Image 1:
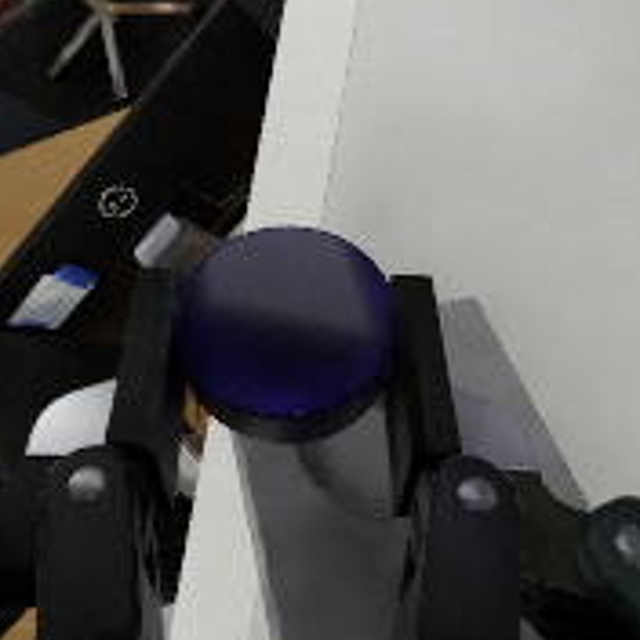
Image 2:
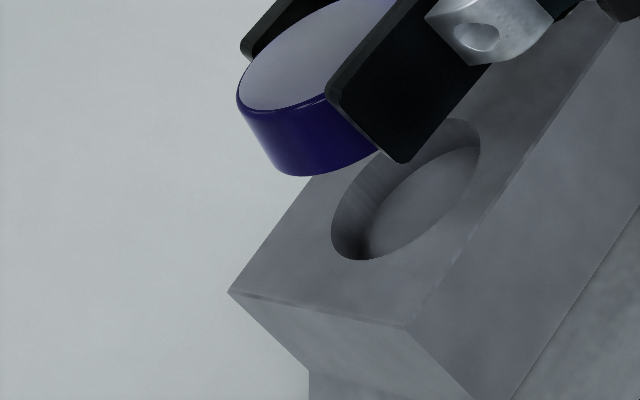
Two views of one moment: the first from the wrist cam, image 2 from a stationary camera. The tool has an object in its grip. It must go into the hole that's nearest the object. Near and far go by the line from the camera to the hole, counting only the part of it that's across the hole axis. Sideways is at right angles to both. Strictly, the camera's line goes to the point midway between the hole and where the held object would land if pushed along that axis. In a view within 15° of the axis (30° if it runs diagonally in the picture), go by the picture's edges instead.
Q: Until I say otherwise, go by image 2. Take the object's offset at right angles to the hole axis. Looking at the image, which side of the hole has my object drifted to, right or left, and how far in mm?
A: Right, 3 mm
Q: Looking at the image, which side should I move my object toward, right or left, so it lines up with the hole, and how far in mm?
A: Left, 3 mm
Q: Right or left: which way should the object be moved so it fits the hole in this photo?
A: left
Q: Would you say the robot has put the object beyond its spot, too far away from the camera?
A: No
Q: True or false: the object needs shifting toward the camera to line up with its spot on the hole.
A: False
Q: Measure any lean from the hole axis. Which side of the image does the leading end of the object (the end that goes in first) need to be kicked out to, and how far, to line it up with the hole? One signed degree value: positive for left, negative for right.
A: -10°
